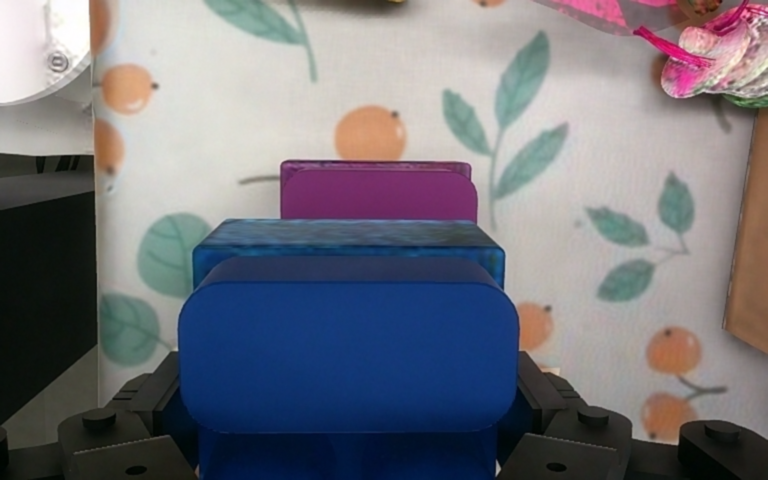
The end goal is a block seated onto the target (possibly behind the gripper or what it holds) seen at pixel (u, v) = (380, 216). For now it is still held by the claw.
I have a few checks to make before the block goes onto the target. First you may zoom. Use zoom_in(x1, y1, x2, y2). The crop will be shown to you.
zoom_in(60, 60, 480, 480)
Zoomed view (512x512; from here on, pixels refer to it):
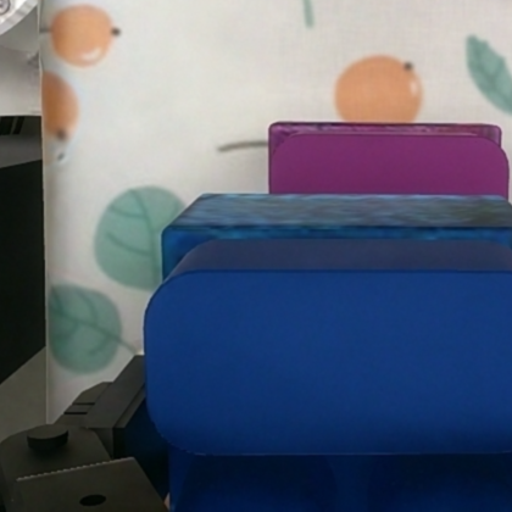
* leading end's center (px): [352, 343]
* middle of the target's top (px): [390, 190]
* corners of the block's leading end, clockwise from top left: [196, 193], [507, 195], [497, 482], [203, 485]
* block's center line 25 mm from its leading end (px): [352, 386]
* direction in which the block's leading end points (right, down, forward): [-0.05, -0.18, 0.98]
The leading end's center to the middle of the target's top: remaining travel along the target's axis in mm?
Hard to tell when looking along the axis: about 30 to 53 mm. A look from the side would settle it.
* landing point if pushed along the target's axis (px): [350, 303]
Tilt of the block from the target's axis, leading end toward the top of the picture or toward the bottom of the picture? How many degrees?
3° up
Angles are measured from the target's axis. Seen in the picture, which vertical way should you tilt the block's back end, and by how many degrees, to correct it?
Up, 3°
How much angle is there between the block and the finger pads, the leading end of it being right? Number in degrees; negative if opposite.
0
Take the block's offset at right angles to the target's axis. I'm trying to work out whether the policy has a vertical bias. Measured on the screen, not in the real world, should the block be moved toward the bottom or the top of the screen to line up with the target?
Top
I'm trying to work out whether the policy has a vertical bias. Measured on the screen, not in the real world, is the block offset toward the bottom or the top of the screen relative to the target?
Bottom
